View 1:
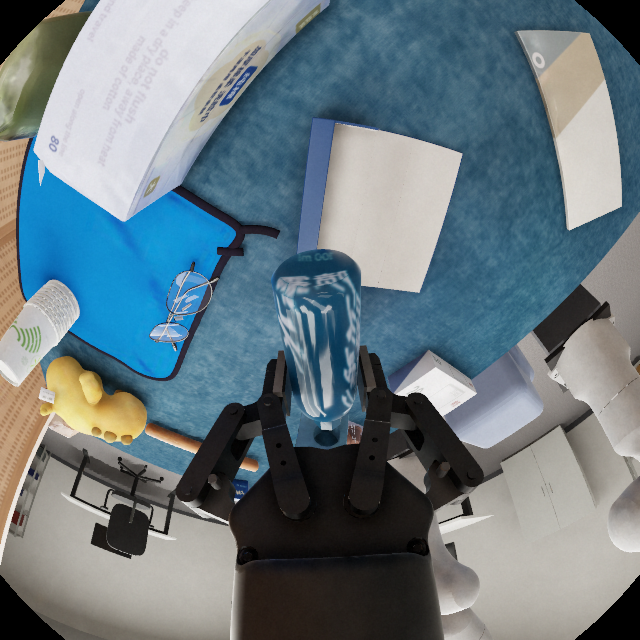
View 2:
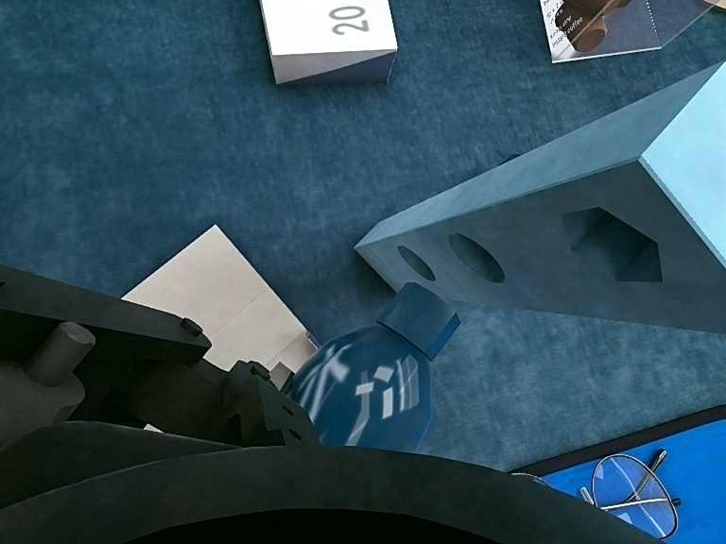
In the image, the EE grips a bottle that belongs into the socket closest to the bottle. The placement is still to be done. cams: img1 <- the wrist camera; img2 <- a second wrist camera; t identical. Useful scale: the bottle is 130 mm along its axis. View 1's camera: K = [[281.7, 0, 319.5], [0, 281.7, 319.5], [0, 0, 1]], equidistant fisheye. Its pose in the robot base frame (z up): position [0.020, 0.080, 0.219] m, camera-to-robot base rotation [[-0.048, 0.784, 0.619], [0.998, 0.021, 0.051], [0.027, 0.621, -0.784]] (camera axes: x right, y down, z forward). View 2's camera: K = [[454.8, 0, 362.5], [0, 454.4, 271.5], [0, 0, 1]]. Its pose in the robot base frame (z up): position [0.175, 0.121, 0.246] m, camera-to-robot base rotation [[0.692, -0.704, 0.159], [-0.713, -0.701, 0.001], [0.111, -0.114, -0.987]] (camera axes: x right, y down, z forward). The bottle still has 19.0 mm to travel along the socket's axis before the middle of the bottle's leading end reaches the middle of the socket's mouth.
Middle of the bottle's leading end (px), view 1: x=328, y=418
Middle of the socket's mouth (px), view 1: x=326, y=434
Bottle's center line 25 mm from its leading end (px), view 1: x=326, y=400
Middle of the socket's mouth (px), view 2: x=475, y=258
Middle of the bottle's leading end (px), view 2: x=433, y=301
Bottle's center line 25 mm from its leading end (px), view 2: x=386, y=364
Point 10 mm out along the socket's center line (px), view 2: x=454, y=280
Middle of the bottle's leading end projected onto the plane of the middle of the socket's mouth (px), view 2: x=472, y=260
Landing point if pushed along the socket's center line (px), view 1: x=326, y=430

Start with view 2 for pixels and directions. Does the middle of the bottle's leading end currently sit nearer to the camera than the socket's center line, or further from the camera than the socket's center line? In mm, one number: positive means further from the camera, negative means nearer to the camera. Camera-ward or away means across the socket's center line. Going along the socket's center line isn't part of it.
3

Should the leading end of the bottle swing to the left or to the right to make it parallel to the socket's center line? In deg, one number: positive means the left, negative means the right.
-6

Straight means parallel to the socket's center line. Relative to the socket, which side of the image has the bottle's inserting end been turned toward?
Left

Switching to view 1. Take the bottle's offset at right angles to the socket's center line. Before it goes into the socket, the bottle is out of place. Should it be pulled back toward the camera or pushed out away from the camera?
Pulled back

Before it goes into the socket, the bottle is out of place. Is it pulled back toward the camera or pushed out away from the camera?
Pushed out
